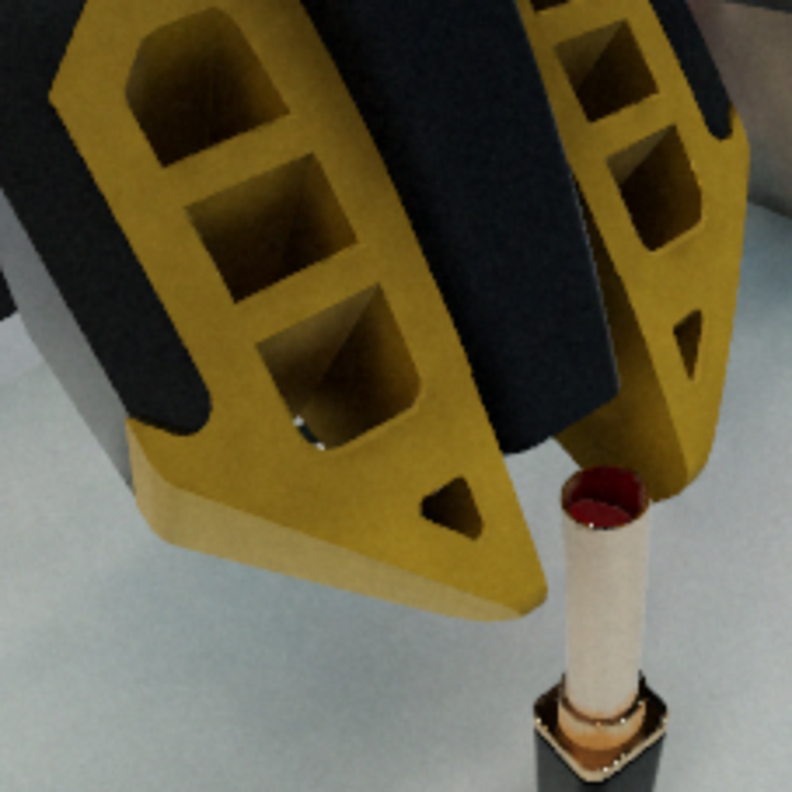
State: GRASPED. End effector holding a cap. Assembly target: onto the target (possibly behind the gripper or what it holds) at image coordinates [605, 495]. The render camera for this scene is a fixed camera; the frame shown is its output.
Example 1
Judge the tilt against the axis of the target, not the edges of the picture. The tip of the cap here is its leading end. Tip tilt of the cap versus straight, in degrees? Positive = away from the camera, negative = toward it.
-9°

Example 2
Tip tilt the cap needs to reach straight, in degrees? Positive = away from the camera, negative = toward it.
+9°

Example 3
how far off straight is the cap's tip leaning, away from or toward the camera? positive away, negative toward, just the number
-9°

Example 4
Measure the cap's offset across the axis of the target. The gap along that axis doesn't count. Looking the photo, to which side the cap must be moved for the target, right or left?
Right

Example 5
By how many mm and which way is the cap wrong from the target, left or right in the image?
7.1 mm left

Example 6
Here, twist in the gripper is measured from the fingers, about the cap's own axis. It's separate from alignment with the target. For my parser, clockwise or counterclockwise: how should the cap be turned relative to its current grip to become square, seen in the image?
counterclockwise

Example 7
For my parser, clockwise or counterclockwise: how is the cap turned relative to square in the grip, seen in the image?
clockwise

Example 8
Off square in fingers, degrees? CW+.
+3°

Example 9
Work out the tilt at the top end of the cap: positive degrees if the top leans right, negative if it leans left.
-6°

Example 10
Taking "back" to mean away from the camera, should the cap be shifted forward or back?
forward

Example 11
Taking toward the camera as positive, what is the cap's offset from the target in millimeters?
-3.2 mm

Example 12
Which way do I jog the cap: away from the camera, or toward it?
toward
